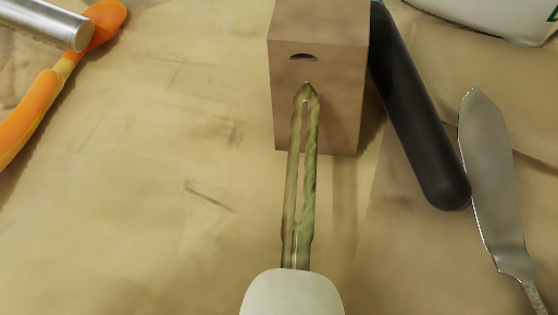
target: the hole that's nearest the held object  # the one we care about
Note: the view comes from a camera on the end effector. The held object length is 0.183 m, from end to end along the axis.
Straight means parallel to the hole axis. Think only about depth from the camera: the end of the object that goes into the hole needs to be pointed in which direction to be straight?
Away from the camera
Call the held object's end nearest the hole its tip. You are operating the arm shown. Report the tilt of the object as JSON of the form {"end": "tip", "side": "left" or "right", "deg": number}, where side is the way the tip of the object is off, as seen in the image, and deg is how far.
{"end": "tip", "side": "left", "deg": 3}
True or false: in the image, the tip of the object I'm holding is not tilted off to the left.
False
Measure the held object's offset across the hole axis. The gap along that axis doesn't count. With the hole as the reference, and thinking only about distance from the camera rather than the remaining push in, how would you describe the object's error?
Further from the camera than the target
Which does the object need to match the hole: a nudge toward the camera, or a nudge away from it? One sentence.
It needs a nudge toward the camera.
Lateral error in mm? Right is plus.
3 mm
